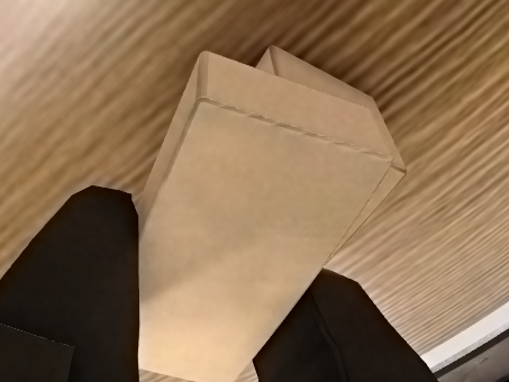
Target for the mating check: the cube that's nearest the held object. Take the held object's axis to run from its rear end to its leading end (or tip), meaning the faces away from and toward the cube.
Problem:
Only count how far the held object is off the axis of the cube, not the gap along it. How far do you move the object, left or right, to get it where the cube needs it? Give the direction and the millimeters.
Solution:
17.1 mm right
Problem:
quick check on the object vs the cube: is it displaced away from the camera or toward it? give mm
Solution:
toward the camera, 6.3 mm
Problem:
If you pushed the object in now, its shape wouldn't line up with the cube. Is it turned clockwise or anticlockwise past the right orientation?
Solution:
It's turned anticlockwise past it.
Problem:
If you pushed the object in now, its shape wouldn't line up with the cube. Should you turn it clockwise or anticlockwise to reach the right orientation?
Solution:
Turn it clockwise.
